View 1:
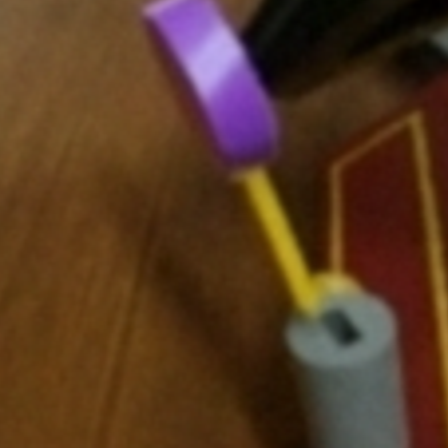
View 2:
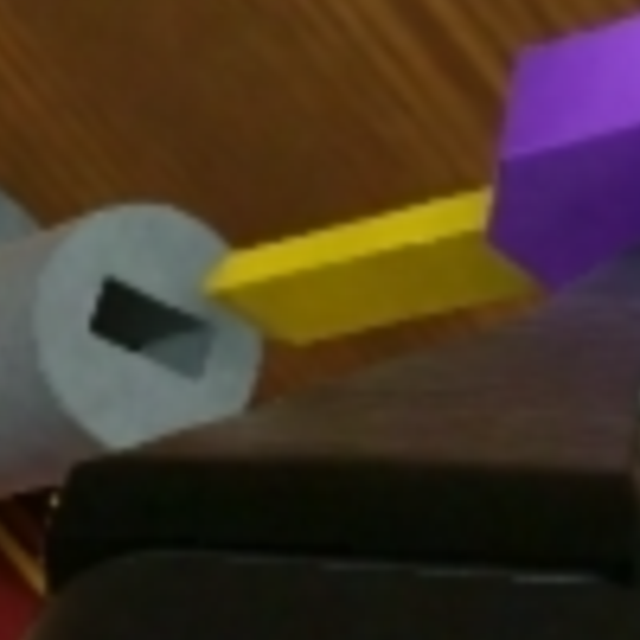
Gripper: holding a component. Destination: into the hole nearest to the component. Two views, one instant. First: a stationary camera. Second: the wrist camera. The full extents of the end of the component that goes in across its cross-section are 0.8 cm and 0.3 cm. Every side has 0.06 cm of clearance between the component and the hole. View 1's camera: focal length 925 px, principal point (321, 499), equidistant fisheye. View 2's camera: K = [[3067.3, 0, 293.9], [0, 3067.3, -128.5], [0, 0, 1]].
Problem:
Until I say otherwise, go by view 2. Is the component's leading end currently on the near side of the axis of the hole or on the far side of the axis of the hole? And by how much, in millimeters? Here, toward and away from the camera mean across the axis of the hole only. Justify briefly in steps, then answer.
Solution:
View 2: leading end at (234, 306), hole at (153, 329)
View 1: leading end at (308, 309), hole at (340, 326)
Let g be the gap along the axis, d the offset away from view 2's camera, and s the offset downward in view 2
s ≈ 0.1 mm
In view 2 it looks 5.7 mm out along the axis: 0.51 g + 0.86 d = 5.7
In view 1 it looks 3.5 mm out along the axis: 0.74 g + 0.38 d + 0.56 s = 3.5
Solving: g = 1.8 mm, d = 5.6 mm
Answer: far side, 5.6 mm

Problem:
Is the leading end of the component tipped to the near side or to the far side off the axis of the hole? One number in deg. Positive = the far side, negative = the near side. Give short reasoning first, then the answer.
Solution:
If it were straight, the component would be seen about 32° from end-on
It's seen about 46° from end-on
Its rear end leans 46 - 32 = 14° to the far side, so its leading end points to the near side
Answer: -14
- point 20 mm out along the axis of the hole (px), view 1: (322, 226)
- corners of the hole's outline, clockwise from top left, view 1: (316, 315), (339, 305), (364, 338), (341, 348)
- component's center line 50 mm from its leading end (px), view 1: (182, 24)
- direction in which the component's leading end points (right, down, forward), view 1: [0.33, 0.67, 0.66]
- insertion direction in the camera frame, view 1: [0.14, 0.59, 0.80]
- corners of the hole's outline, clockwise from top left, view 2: (104, 274), (217, 326), (200, 383), (87, 331)
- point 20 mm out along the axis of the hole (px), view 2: (312, 282)
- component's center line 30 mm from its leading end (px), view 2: (579, 223)
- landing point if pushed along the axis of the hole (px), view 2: (220, 311)
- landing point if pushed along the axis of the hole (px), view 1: (310, 318)
